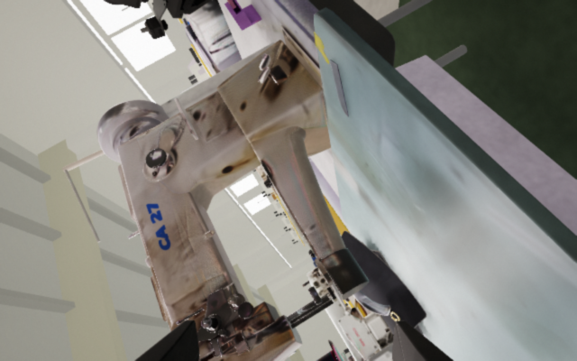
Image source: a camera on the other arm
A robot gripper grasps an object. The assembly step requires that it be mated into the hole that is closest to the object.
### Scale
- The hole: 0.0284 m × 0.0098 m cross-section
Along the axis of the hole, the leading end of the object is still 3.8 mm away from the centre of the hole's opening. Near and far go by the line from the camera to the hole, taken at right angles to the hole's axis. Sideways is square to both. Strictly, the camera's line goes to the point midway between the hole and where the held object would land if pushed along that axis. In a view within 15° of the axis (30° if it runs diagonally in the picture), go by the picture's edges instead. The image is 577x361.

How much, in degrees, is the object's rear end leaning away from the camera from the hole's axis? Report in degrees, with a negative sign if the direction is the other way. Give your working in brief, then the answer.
If it were straight, the object would be seen about 45° from end-on
It's seen about 46° from end-on
Its rear end leans 46 - 45 = 1° farther from the camera, so its leading end points closer to the camera
Answer: 1
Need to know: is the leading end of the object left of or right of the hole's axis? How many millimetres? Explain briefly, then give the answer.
Leading end at (233, 5), hole at (235, 6)
Gap along the axis ≈ 3.8 mm
Pushed straight in, it lands at (234, 7)
Its miss has a component of 0.9 px left
Scale that way ≈ 0.53 px/mm
Offset = 0.9 / 0.53 = 1.7 mm
Answer: left, 1.7 mm
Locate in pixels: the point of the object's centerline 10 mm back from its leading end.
(230, 2)
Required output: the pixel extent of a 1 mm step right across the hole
0.5
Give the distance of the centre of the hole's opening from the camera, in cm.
73.8 cm
